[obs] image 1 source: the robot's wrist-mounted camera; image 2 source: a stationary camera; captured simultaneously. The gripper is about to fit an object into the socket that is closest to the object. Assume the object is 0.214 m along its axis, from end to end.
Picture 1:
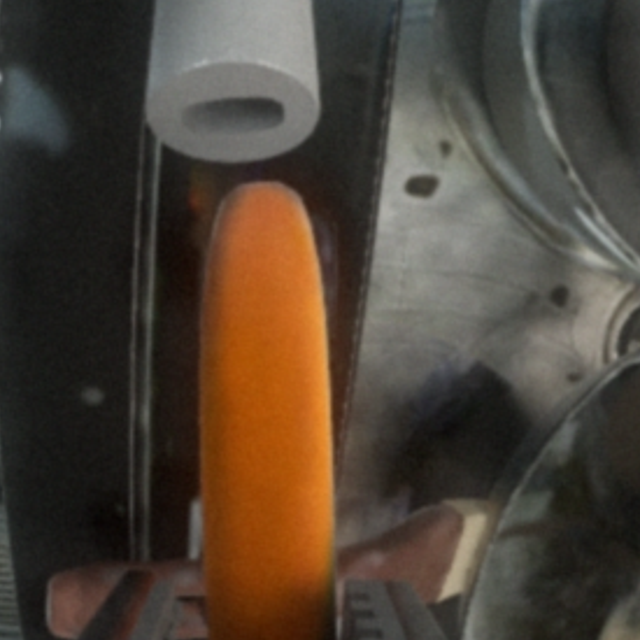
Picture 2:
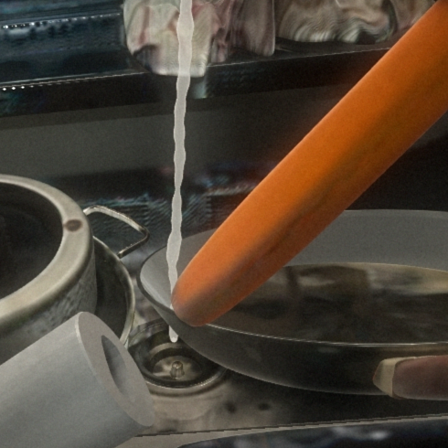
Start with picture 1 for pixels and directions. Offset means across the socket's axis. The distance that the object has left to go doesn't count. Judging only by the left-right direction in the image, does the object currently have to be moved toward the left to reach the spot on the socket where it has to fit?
Yes
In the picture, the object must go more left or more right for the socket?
More left
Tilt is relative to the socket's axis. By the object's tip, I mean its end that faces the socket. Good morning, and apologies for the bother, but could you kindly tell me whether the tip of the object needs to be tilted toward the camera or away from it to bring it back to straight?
Toward
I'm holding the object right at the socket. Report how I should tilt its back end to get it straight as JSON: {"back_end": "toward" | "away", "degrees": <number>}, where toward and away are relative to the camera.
{"back_end": "away", "degrees": 16.2}
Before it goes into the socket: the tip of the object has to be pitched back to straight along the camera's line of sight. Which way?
Toward the lens
